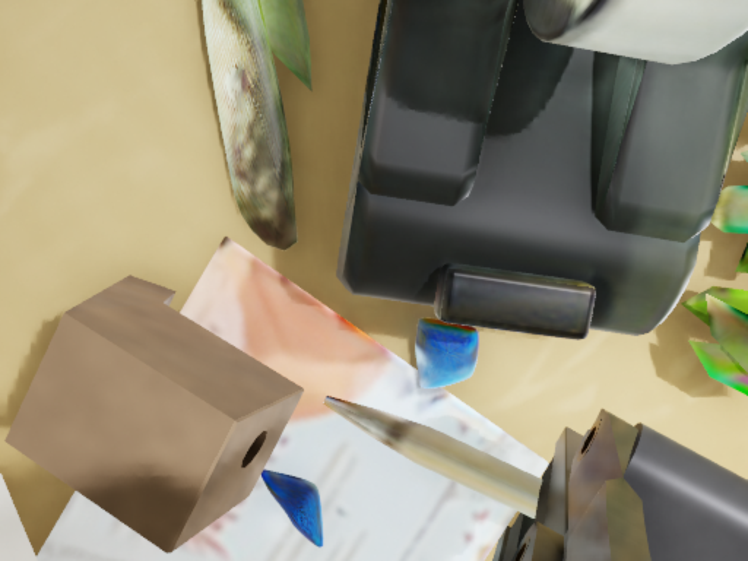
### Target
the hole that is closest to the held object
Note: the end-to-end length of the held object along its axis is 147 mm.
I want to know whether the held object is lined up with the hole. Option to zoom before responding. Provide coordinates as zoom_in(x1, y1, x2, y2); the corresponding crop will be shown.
zoom_in(170, 260, 440, 530)
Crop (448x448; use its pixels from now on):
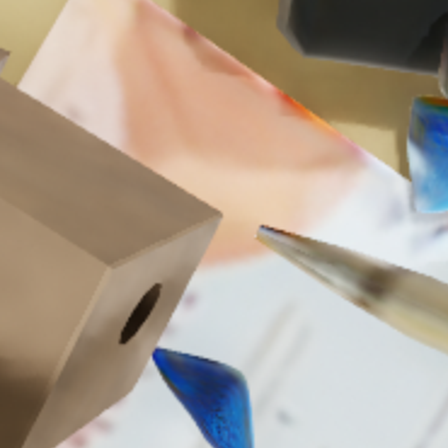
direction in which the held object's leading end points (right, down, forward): [-0.90, -0.43, -0.02]
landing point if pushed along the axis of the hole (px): (207, 200)
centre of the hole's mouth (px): (140, 313)
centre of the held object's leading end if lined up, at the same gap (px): (190, 345)
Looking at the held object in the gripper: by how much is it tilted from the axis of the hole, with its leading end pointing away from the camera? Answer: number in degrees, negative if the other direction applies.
-12
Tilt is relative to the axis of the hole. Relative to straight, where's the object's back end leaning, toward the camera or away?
It's leaning away from the camera.
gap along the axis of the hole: 0.008 m
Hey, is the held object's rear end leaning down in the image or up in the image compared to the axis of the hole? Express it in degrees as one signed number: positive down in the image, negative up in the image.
-7
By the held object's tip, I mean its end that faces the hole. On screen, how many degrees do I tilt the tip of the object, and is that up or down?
7°, up
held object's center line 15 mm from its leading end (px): (364, 280)
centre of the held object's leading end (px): (257, 231)
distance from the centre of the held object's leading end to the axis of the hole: 0.017 m
